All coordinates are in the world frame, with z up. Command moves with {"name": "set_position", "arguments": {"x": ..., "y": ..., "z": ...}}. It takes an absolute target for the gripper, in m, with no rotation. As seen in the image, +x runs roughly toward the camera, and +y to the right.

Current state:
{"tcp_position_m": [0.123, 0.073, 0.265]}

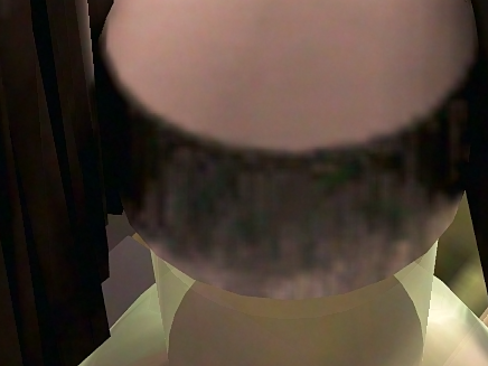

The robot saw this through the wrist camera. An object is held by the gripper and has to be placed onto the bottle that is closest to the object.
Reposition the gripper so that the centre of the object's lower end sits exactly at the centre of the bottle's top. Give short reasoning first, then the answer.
Now at [0.123, 0.073, 0.265]
Move by [0.000, 0.000, -0.003]
x: 0.123 + 0.000 = 0.123
y: 0.073 + 0.000 = 0.073
z: 0.265 - 0.003 = 0.262
=> {"name": "set_position", "arguments": {"x": 0.123, "y": 0.073, "z": 0.262}}
